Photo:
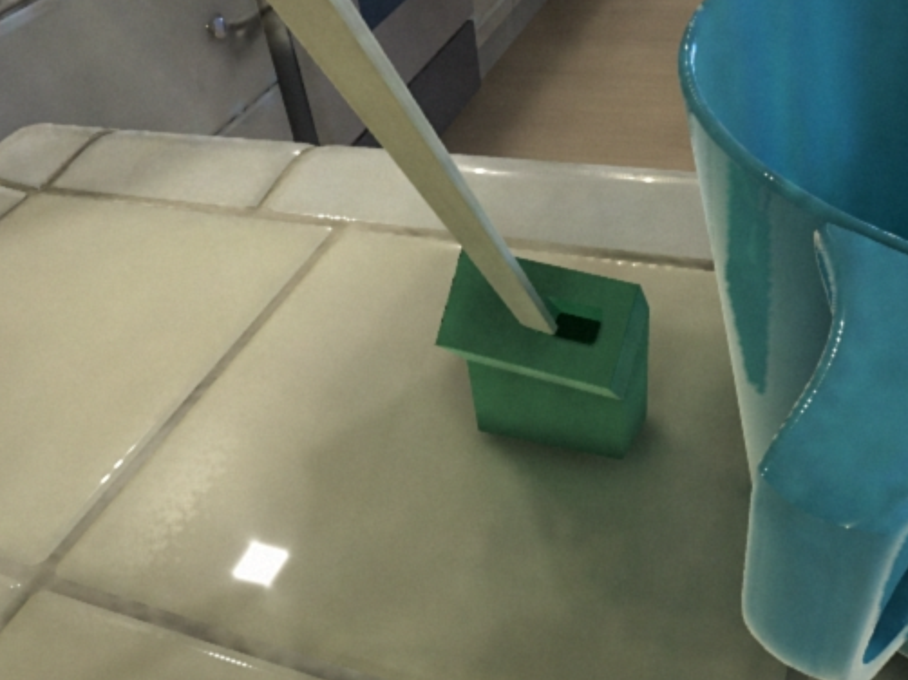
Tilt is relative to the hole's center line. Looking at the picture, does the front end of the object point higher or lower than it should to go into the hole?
lower
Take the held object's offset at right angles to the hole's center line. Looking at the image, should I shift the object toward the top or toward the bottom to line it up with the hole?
Shift it toward the top of the image.
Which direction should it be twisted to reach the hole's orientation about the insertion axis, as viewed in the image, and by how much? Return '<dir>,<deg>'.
counterclockwise,4
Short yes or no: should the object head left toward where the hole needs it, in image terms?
No
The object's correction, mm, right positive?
3 mm
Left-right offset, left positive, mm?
3 mm
